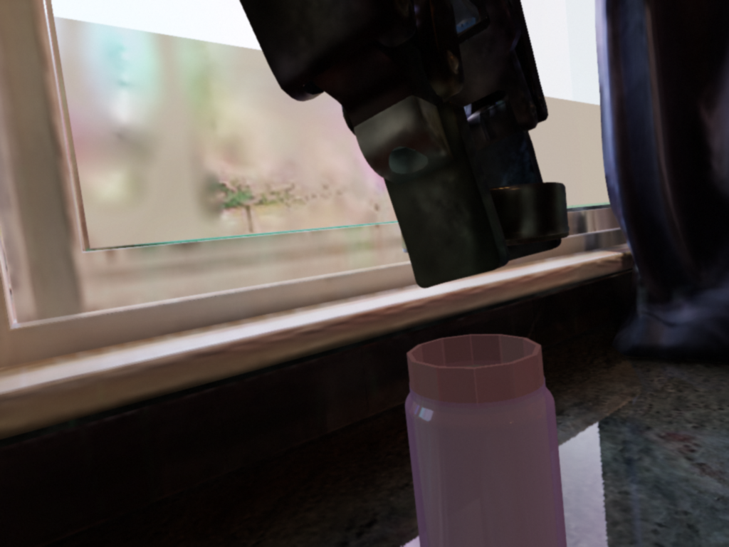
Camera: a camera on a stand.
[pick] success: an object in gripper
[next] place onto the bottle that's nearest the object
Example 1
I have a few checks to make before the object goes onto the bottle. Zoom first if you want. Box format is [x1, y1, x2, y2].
[370, 120, 650, 400]
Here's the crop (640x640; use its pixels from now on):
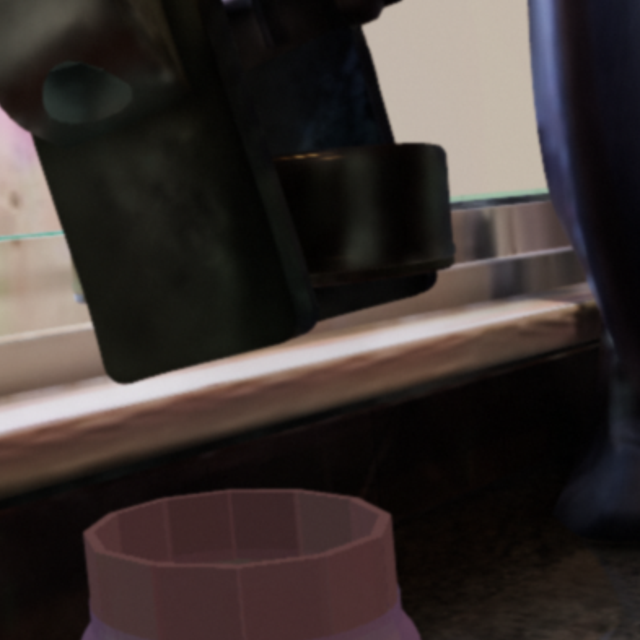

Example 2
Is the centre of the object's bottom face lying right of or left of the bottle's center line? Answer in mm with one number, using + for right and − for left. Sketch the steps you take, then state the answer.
Lower end at x=256, y=284, bottle at x=231, y=523
Gap along the axis ≈ 30.6 mm
Pushed straight on, it lands at x=279, y=528
Its miss has a component of 47.1 px right
Scale that way ≈ 8.12 px/mm
Offset = 47.1 / 8.12 = 5.8 mm
=> 5.8

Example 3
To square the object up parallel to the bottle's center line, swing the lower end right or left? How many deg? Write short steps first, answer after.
Lower end at x=256, y=284
10 mm back along its center line: x=249, y=202
If it were straight, that would be at x=248, y=202
The difference has a component of 0.4 px right
At about 8.5 px/mm, that's 0.4 / 8.5 = 0.0 mm
Its upper end leans asin(0.0 / 10) = 0° that way
=> 0 deg

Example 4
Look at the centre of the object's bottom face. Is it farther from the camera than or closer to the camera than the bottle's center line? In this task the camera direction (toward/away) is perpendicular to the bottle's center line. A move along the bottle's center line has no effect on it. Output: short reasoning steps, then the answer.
Lower end at x=256, y=284, bottle at x=231, y=523
Gap along the axis ≈ 30.6 mm
Pushed straight on, it lands at x=279, y=528
Its miss has a component of 7.4 px closer to the camera
Scale that way ≈ 2.06 px/mm
Offset = 7.4 / 2.06 = 3.6 mm
=> Closer

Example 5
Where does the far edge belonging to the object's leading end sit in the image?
x=252, y=278

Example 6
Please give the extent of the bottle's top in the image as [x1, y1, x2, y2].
[85, 489, 390, 568]

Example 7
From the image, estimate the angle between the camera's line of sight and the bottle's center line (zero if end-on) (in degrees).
75 deg

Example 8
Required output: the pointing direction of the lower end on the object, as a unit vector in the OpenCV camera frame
[0.11, 0.99, 0.08]

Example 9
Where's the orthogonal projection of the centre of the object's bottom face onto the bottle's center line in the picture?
x=208, y=288

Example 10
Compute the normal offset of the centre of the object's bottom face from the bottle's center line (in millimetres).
6.8 mm
